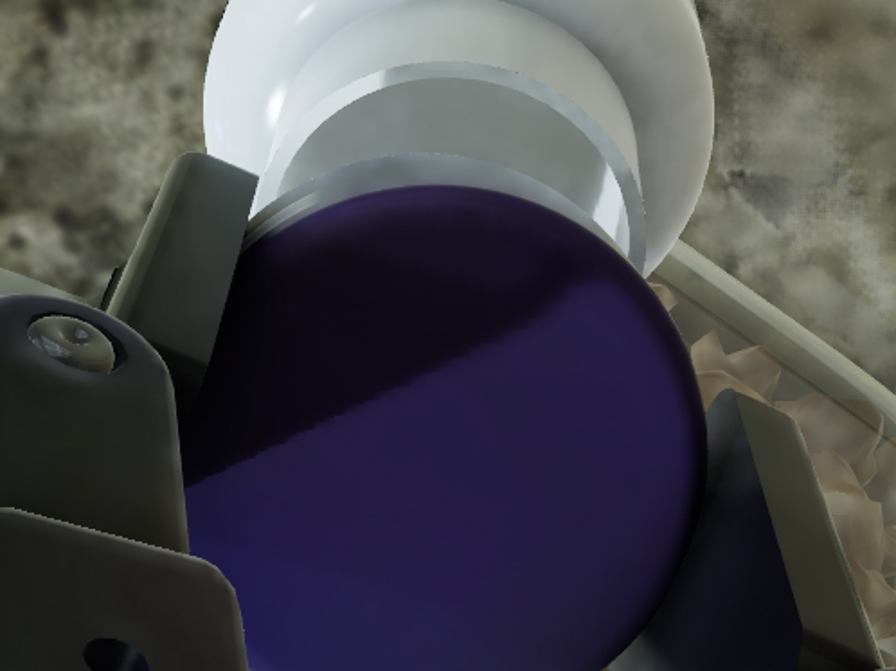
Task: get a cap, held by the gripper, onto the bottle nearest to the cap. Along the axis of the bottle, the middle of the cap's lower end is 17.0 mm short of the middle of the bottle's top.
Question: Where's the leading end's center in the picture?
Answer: (418, 402)
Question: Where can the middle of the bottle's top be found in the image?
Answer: (449, 241)
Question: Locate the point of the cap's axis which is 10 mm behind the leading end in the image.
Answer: (429, 447)
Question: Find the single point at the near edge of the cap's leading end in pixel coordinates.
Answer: (431, 151)
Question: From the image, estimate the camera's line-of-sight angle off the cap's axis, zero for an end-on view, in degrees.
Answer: 19°
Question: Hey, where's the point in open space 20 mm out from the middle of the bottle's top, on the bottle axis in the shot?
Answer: (440, 371)
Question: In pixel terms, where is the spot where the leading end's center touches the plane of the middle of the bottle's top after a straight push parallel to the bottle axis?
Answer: (428, 290)
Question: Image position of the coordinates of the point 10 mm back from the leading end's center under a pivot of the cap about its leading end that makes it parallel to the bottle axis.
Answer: (411, 481)
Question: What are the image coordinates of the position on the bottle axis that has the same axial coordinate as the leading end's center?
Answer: (441, 350)
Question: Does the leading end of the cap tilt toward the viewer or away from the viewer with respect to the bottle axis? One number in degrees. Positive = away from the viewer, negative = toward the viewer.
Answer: 16
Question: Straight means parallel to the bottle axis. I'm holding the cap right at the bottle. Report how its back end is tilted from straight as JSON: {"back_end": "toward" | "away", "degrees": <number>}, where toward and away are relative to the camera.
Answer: {"back_end": "toward", "degrees": 16}
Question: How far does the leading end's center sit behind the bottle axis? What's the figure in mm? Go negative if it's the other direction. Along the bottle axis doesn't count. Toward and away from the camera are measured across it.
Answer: 5
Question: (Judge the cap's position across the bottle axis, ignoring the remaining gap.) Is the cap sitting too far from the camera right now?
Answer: Yes
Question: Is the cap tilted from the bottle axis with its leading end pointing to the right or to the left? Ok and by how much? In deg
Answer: Left, 6°
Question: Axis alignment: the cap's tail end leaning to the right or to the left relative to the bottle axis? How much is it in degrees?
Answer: Right, 6°
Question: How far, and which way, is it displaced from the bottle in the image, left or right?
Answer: 1 mm left
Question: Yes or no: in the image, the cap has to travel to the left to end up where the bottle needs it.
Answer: No
